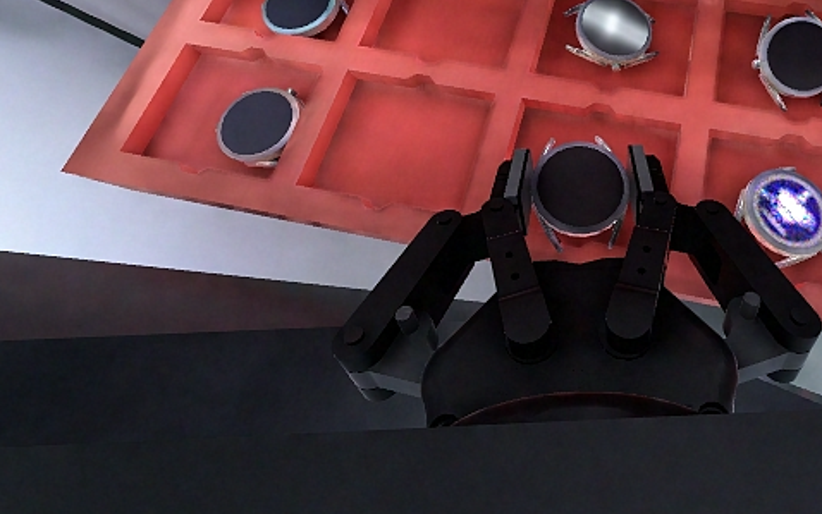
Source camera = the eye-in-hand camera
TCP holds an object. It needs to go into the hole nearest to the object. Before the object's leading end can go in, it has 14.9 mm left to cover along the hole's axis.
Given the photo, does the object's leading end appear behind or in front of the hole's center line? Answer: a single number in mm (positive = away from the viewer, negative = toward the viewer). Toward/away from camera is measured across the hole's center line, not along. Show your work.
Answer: Bottom at [579, 192], hole at [587, 170]
Gap along the axis ≈ 14.9 mm
Pushed straight in, it lands at [581, 200]
Its miss has a component of 28.6 px toward the viewer
Scale that way ≈ 1.82 px/mm
Offset = 28.6 / 1.82 = 15.7 mm
So: -15.7
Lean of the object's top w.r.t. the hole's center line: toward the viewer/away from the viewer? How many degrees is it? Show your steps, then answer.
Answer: If it were straight, the object would be seen about 17° from end-on
It's seen about 21° from end-on
Its top leans 21 - 17 = 4° away from the viewer, so its bottom points toward the viewer
So: 4 degrees away
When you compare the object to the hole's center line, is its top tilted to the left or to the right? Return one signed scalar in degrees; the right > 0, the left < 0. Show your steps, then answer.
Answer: Bottom at [579, 192]
10 mm back along its center line: [580, 185]
If it were straight, that would be at [578, 186]
The difference has a component of 2.8 px to the right
At about 2.17 px/mm, that's 2.8 / 2.17 = 1.3 mm
Its top leans asin(1.3 / 10) = 7° that way, so its bottom points to the left
So: 7
